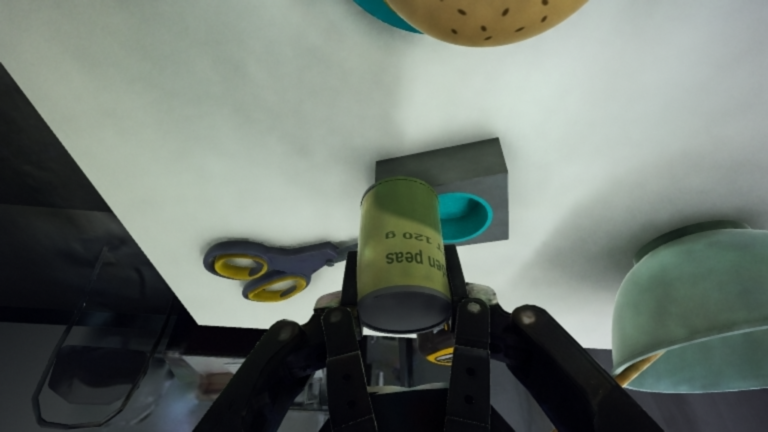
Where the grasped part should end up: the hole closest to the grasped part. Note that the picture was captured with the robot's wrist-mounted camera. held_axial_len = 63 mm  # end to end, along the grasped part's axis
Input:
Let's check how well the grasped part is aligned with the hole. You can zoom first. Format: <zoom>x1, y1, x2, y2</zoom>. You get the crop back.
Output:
<zoom>250, 10, 620, 380</zoom>
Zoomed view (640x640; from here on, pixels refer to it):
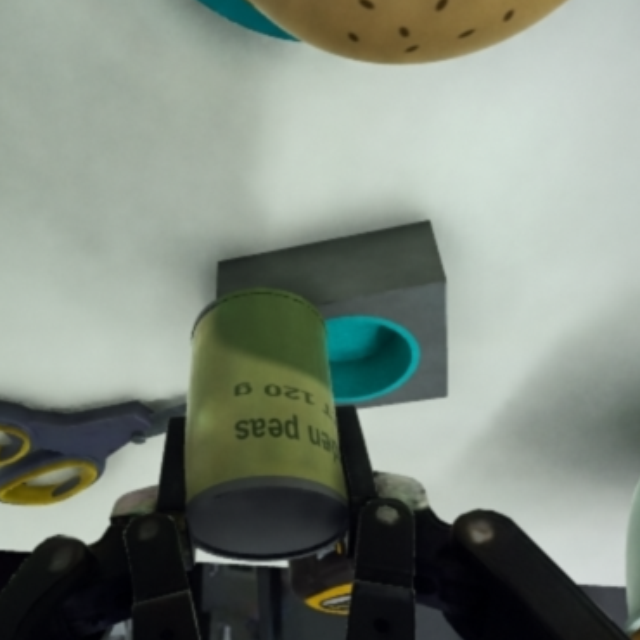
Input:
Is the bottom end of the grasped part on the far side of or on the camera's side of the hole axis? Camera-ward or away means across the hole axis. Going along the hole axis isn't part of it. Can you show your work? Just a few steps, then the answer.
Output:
Leading end at [259, 338], hole at [348, 363]
Gap along the axis ≈ 7.5 mm
Pushed straight in, it lands at [258, 320]
Its miss has a component of 49.5 px towards the camera
Scale that way ≈ 1.87 px/mm
Offset = 49.5 / 1.87 = 26.5 mm
So: Camera's side
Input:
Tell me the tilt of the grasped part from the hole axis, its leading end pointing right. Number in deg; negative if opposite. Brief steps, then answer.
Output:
Leading end at [259, 338]
50 mm back along its center line: [267, 482]
If it were straight, that would be at [262, 486]
The difference has a component of 6.2 px right
At about 3.82 px/mm, that's 6.2 / 3.82 = 1.6 mm
Its tail end leans asin(1.6 / 50) = 2° that way, so its leading end points left
So: -2
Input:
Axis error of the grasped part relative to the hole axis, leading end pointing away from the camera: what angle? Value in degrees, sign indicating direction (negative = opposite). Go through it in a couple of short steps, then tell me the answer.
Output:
If it were straight, the grasped part would be seen about 51° from end-on
It's seen about 48° from end-on
Its tail end leans 51 - 48 = 3° towards the camera, so its leading end points away from the camera
So: 3
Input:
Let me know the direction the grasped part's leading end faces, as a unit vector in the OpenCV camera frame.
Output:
[-0.01, -0.77, 0.64]
